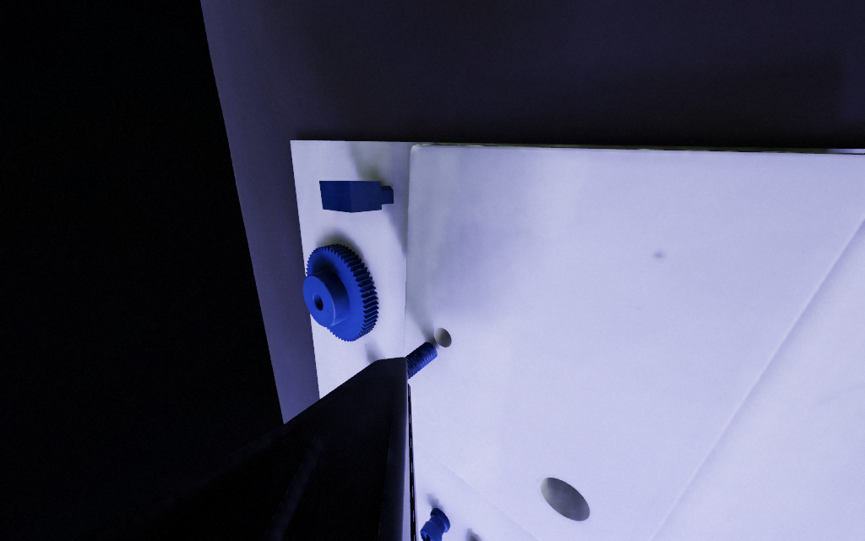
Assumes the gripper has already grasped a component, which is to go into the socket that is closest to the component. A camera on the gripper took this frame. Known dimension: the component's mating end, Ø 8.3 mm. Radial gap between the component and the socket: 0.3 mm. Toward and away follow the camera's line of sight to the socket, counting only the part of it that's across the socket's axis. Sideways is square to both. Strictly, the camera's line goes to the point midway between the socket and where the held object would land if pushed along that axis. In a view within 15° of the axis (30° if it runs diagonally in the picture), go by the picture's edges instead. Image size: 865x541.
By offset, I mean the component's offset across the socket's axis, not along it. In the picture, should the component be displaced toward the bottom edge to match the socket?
No
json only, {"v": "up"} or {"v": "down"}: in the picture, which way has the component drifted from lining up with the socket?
{"v": "down"}
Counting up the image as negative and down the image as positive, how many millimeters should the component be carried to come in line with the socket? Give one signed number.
-0.8 mm
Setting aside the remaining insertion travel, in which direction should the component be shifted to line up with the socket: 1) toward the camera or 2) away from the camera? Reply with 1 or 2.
1
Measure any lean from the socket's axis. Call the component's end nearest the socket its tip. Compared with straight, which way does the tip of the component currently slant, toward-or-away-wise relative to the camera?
Toward the camera
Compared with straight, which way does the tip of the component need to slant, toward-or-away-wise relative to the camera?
Away from the camera
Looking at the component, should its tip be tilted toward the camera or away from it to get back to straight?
away
